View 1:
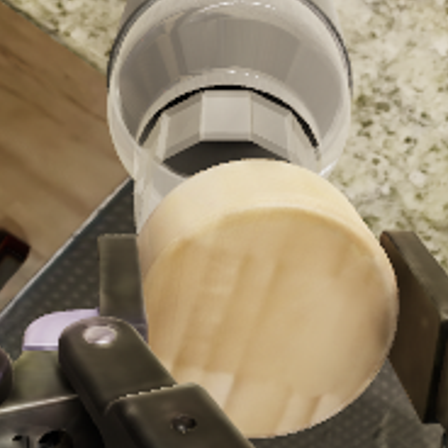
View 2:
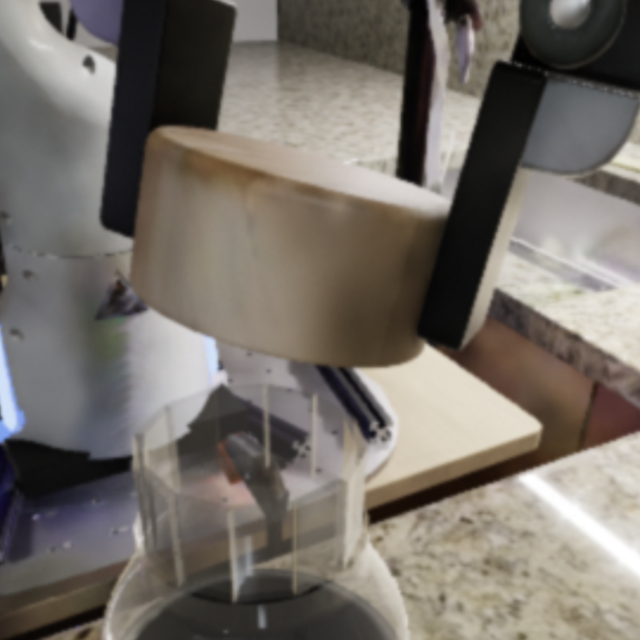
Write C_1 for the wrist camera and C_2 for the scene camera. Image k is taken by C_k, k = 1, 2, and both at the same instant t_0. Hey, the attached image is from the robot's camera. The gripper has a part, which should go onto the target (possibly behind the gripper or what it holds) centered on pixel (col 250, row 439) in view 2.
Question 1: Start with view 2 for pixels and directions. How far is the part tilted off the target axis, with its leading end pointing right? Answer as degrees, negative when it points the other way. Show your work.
Leading end at [280, 310]
20 mm back along its center line: [307, 187]
If it were straight, that would be at [278, 187]
The difference has a component of 29.6 px right
At about 6.52 px/mm, that's 29.6 / 6.52 = 4.5 mm
Its rear end leans asin(4.5 / 20) = 13° that way, so its leading end points left
=> -13

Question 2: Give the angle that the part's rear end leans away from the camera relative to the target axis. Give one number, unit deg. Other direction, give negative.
8

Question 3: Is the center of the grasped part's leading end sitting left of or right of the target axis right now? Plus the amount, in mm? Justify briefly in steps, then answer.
Leading end at [280, 310], target at [250, 439]
Gap along the axis ≈ 25.6 mm
Pushed straight on, it lands at [281, 439]
Its miss has a component of 31.2 px right
Scale that way ≈ 5.4 px/mm
Offset = 31.2 / 5.4 = 5.8 mm
=> 5.8 mm right
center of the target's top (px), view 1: [226, 213]
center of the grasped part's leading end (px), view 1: [250, 274]
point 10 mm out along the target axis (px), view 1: [225, 238]
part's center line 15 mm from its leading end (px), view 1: [263, 309]
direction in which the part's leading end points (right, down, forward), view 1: [0.02, -0.41, 0.91]
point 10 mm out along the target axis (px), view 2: [248, 392]
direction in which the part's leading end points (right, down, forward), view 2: [-0.24, 0.86, 0.44]
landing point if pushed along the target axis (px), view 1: [250, 205]

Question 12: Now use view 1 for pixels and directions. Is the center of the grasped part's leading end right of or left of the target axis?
right

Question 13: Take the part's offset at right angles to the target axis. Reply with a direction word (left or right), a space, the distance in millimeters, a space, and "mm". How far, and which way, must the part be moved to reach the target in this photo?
left 5.3 mm
